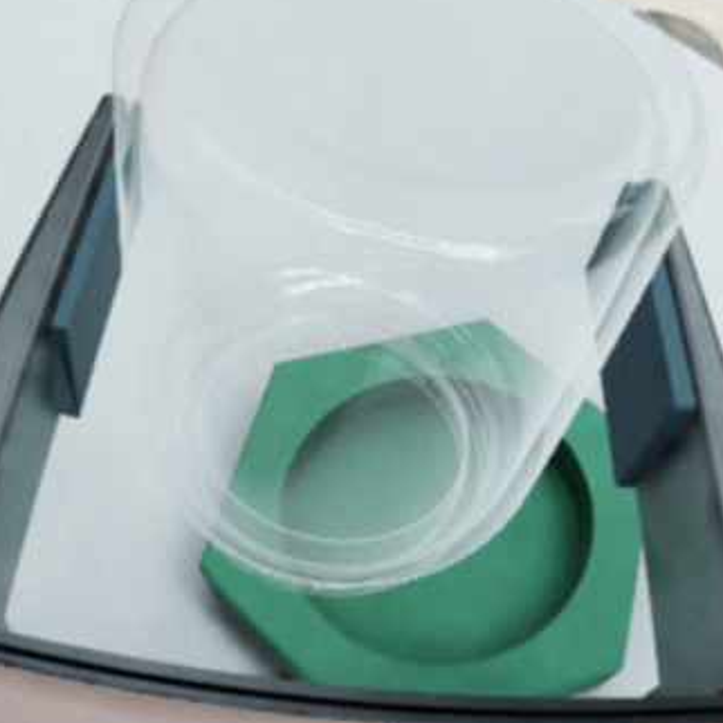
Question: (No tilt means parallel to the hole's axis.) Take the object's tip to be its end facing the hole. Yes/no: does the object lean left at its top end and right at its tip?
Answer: no

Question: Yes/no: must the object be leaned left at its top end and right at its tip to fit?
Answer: yes

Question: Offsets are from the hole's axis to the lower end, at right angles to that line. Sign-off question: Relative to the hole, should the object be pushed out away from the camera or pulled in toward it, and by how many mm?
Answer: In toward the camera, 6.2 mm

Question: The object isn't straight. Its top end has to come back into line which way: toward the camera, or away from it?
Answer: toward

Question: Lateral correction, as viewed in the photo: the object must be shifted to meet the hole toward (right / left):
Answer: Right

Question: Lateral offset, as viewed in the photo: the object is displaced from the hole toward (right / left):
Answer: Left
